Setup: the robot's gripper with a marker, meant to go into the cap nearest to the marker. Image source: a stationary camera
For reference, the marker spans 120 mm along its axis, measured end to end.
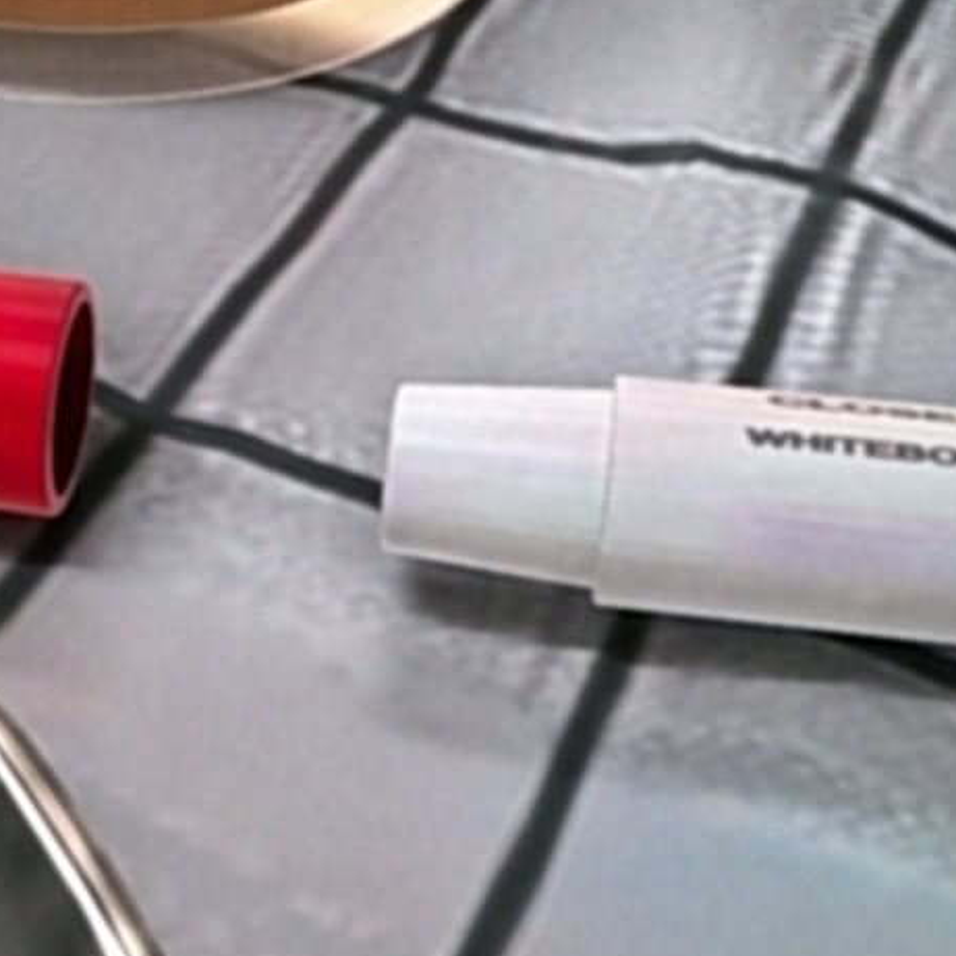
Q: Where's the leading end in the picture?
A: (390, 466)
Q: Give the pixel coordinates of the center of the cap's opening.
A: (72, 398)
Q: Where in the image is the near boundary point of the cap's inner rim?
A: (55, 395)
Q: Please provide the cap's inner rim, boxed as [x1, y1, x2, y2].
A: [50, 301, 93, 495]
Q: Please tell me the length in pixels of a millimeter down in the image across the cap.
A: 14.8
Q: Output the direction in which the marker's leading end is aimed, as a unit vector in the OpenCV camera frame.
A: [-0.99, -0.10, 0.11]
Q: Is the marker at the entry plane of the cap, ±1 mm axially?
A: No
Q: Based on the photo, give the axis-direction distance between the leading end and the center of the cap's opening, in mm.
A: 21.9 mm
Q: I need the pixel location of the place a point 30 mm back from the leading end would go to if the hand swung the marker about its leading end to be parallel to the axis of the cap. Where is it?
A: (849, 526)
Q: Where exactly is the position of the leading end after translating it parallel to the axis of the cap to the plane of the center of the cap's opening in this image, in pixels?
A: (64, 424)
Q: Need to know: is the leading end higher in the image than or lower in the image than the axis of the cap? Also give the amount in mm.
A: Lower, 1.8 mm
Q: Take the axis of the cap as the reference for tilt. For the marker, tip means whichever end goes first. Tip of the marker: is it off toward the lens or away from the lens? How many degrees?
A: Away from the lens, 2.2°
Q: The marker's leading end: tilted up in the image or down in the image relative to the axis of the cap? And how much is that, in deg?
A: Down, 1.4 deg
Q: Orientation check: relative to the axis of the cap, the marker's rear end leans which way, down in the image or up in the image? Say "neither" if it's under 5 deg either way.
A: neither
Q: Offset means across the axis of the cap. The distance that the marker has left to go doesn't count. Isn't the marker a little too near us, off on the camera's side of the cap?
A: Yes
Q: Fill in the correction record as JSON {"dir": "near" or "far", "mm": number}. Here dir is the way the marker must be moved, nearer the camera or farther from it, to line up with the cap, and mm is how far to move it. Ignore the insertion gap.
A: {"dir": "far", "mm": 2.0}
